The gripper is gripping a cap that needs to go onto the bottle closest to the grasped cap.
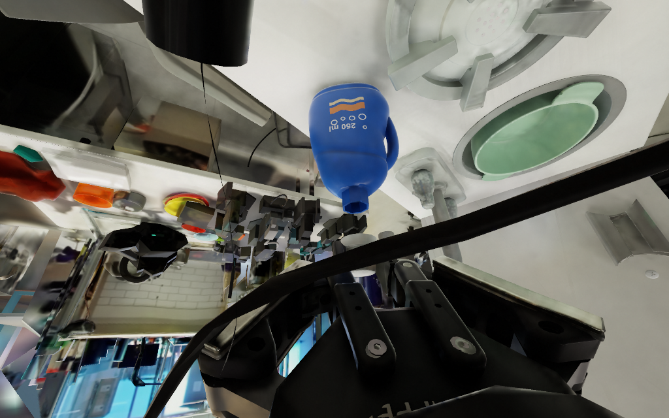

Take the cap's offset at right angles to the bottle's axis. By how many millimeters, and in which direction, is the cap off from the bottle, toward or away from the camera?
5.6 mm away from the camera
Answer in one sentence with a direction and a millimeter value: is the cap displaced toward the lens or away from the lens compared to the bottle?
It is displaced 5.6 mm away from the lens.
